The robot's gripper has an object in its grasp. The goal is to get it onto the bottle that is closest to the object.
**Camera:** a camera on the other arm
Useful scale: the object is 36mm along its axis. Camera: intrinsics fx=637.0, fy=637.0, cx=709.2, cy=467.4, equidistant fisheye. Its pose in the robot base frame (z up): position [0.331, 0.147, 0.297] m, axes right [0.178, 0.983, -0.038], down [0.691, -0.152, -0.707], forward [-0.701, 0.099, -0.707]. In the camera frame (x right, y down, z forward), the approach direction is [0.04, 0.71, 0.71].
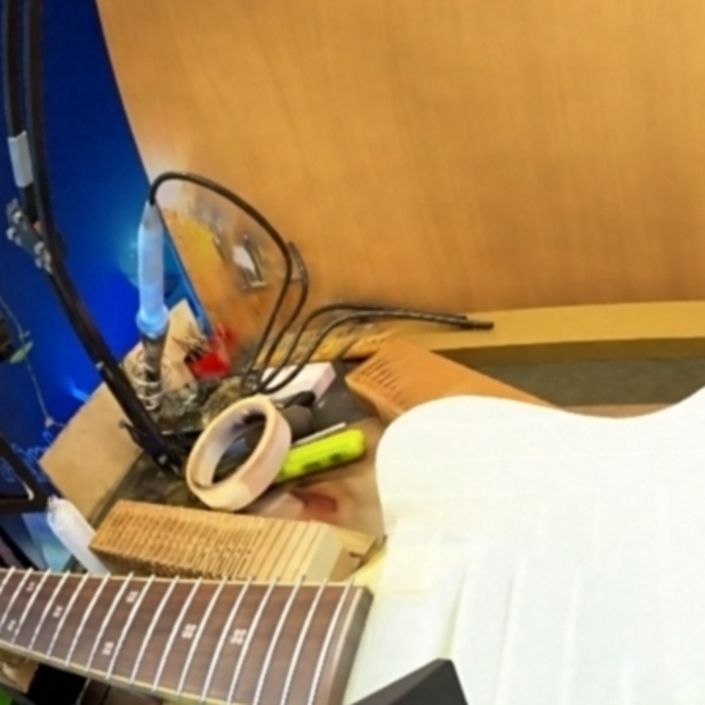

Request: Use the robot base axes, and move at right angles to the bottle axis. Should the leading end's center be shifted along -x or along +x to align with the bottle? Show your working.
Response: Move toward the bottom of the picture ≈ -7.6 mm, along [0.86, -0.51, 0.00]
Move to the far side ≈ 0.5 mm, along [-0.51, -0.86, 0.00]
x: -7.6 × 0.86 + 0.5 × -0.51 = -6.8 mm
Answer: -x
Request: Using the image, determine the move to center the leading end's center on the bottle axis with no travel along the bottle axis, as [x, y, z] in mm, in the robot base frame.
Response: [-6.8, 3.4, 0.0]
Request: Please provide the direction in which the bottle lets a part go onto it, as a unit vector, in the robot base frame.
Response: [0.00, 0.00, -1.00]
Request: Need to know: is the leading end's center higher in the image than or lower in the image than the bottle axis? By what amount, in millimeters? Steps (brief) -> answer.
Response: Leading end at (42, 505), bottle at (49, 500)
Gap along the axis ≈ 2.1 mm
Pushed straight on, it lands at (44, 507)
Its miss has a component of 8.8 px toward the bottom of the picture
Scale that way ≈ 1.17 px/mm
Offset = 8.8 / 1.17 = 7.5 mm
Answer: lower, 7.5 mm
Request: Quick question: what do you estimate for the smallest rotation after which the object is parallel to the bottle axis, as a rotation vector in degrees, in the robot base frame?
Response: [0, 4, 0]
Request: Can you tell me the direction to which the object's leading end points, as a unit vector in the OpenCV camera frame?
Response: [0.05, 0.75, 0.66]
